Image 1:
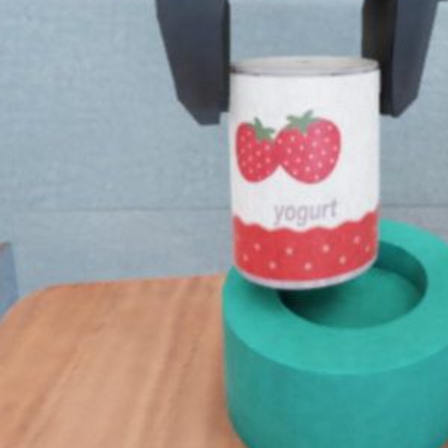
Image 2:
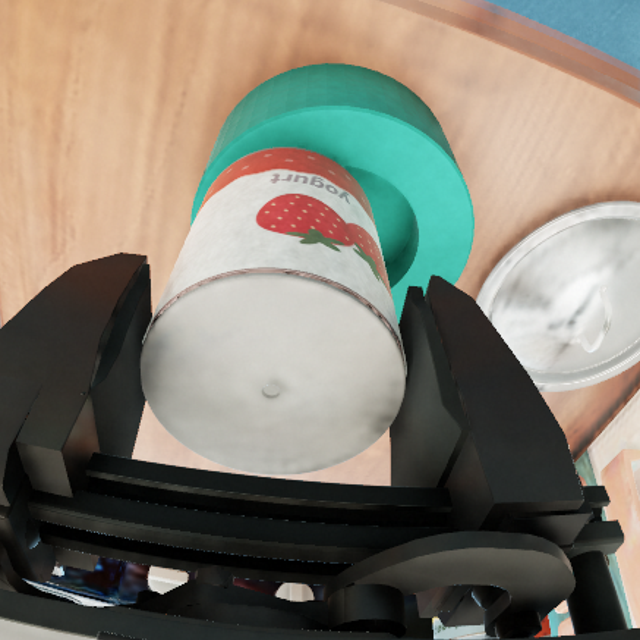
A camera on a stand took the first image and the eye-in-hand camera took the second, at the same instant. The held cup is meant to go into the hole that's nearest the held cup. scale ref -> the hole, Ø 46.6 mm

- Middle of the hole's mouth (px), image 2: (332, 242)
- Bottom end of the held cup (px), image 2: (286, 228)

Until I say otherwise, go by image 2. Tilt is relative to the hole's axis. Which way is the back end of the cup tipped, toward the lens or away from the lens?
Toward the lens
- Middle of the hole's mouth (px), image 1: (352, 277)
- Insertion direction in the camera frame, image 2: [0.09, -0.59, 0.81]
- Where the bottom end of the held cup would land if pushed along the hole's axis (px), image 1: (307, 271)

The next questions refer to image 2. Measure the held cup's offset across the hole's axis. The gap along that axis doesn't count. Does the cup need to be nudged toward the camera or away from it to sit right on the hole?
Away from it

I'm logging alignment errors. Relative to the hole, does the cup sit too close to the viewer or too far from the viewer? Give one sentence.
It sits too close to the viewer.
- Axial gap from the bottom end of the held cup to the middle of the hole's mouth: 5.7 mm
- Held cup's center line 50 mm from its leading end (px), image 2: (274, 353)
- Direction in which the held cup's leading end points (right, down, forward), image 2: [0.07, -0.47, 0.88]
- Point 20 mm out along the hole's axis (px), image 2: (333, 290)
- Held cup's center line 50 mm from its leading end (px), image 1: (305, 96)
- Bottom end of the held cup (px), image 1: (307, 255)
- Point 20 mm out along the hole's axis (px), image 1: (354, 218)
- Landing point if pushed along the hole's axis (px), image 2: (287, 215)
